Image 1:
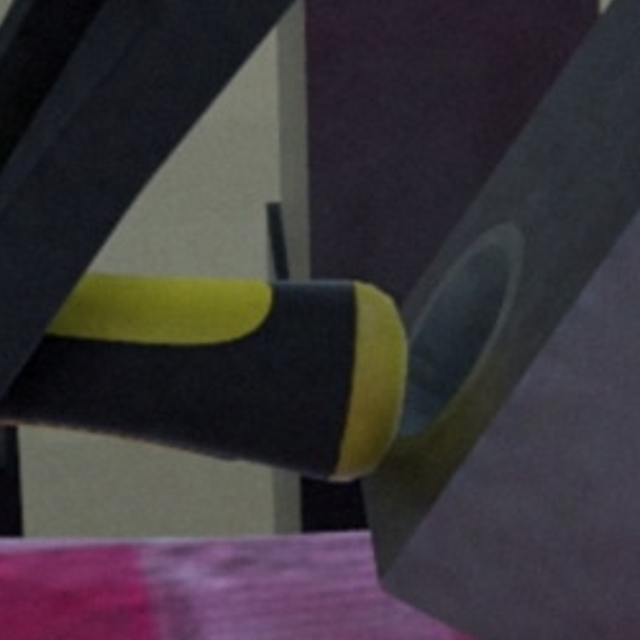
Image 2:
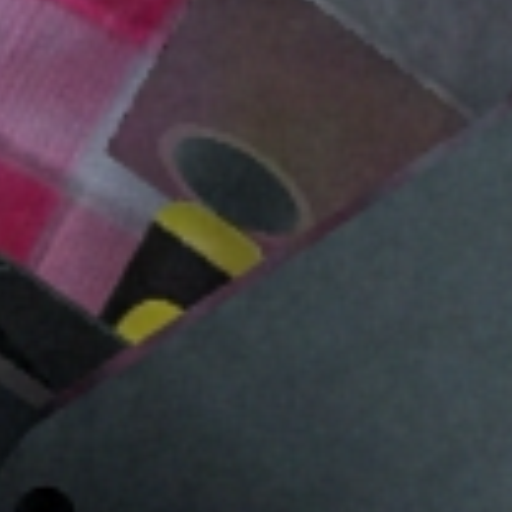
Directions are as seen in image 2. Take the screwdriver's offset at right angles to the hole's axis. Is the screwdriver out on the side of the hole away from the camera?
Yes
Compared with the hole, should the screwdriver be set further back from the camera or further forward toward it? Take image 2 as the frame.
Further forward
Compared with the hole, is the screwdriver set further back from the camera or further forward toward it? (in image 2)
Further back
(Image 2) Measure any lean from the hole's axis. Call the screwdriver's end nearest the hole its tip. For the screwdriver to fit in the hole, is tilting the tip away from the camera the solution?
Yes
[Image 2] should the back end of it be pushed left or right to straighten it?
right
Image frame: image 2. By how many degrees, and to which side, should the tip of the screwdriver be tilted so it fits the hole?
2° to the left
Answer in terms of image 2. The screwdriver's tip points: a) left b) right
b
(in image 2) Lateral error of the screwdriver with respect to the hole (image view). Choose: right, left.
Right
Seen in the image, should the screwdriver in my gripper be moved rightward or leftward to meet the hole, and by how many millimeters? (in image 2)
Leftward, 2.3 mm
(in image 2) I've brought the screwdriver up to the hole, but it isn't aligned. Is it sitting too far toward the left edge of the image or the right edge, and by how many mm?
The right edge, 2.3 mm
